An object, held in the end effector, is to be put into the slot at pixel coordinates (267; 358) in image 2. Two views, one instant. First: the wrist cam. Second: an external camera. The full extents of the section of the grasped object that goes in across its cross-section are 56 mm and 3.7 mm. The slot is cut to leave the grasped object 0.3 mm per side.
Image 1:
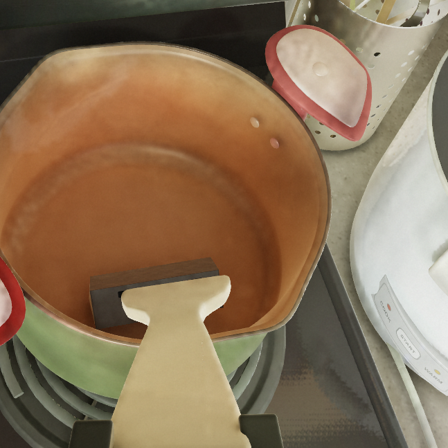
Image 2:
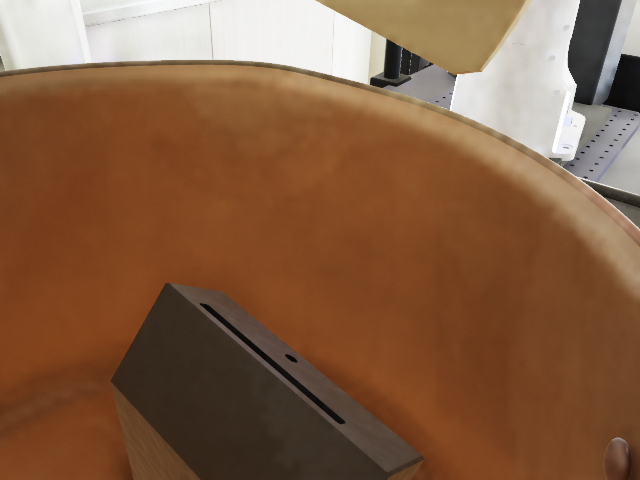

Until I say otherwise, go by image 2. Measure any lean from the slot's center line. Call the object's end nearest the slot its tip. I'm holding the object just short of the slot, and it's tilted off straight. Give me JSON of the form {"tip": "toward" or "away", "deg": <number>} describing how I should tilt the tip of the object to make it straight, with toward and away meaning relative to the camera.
{"tip": "toward", "deg": 11}
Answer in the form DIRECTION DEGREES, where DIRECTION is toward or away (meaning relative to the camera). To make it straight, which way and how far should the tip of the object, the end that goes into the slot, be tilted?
toward 11
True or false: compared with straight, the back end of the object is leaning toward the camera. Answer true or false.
true
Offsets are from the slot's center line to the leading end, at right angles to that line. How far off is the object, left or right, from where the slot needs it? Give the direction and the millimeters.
17.6 mm left
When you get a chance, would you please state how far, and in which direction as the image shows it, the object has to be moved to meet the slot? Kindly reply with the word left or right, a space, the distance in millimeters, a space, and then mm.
right 17.6 mm
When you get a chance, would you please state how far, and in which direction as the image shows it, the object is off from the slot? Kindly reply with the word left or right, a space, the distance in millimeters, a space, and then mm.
left 17.6 mm
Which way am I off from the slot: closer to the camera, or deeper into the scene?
Closer to the camera.
